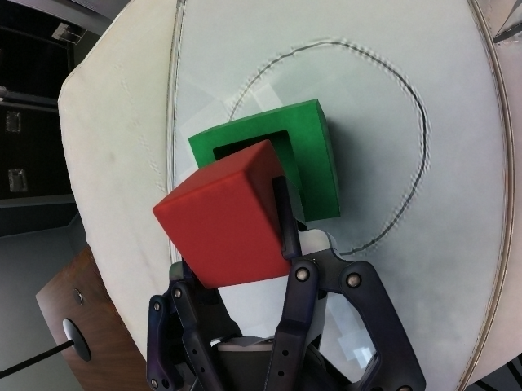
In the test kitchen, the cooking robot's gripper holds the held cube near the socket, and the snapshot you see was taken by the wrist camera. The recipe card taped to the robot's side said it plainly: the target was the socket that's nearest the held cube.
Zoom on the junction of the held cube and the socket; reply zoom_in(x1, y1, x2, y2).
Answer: zoom_in(150, 90, 340, 280)
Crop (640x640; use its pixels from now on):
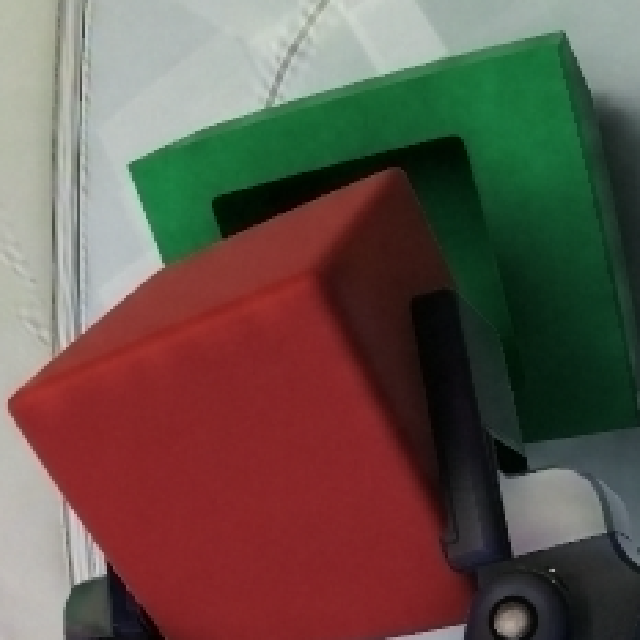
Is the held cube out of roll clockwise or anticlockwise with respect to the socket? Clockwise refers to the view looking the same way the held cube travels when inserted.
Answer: anticlockwise
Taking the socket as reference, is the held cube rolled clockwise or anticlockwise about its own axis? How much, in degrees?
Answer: anticlockwise, 9°
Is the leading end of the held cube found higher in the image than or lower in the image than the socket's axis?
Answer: lower
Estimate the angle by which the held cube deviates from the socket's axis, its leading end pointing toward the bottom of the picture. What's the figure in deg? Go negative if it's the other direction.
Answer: -1
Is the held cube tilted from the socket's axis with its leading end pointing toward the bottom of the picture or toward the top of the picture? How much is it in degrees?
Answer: up, 1°
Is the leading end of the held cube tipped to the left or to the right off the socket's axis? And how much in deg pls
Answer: left, 1°
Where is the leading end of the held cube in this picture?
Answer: [335, 345]
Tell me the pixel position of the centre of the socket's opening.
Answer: [368, 293]
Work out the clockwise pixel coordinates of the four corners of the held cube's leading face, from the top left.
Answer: [155, 269], [402, 161], [521, 423], [282, 491]
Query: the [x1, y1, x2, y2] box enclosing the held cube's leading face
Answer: [155, 161, 521, 491]
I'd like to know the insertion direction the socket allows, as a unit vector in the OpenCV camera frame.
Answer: [0.23, -0.43, 0.87]
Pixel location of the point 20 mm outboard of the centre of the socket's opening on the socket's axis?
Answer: [340, 334]
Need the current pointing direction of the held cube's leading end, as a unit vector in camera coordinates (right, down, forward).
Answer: [0.21, -0.44, 0.87]
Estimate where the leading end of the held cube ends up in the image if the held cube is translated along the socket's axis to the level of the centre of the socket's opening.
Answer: [362, 302]
